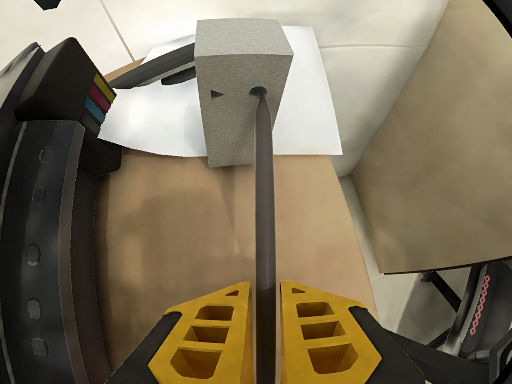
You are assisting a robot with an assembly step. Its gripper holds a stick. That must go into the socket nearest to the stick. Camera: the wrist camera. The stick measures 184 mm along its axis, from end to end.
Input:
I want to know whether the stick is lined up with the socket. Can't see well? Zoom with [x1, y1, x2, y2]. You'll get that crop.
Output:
[210, 40, 310, 140]
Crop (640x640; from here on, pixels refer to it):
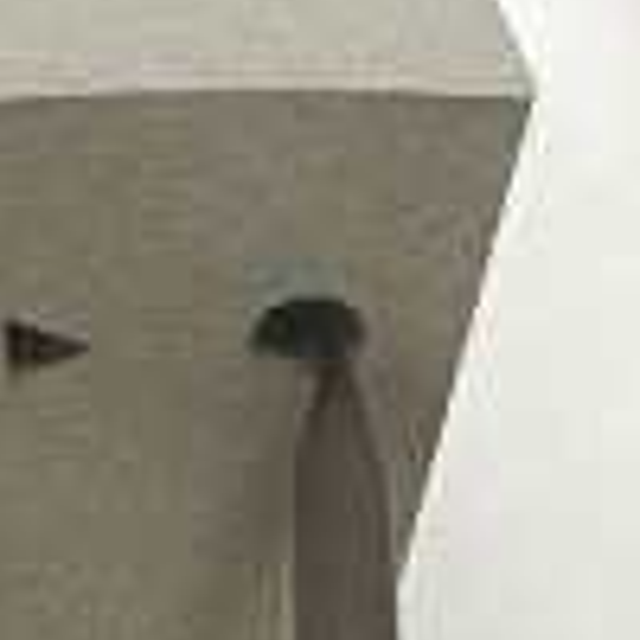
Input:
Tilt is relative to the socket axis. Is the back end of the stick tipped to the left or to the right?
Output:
left
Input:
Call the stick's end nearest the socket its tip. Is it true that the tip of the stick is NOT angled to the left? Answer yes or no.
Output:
yes
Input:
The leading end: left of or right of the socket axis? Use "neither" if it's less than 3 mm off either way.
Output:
neither
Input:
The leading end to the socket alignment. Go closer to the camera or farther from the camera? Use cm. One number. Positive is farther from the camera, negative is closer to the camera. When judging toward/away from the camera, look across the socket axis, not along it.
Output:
-0.1
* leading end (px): (335, 341)
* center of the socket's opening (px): (306, 339)
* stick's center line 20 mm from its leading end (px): (340, 537)
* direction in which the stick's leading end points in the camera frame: [-0.01, -0.96, 0.29]
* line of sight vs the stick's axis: 49 degrees
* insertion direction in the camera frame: [-0.14, -0.93, 0.35]
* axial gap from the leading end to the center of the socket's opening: 0.0 cm
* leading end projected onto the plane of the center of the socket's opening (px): (335, 339)
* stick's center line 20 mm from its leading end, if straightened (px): (377, 525)
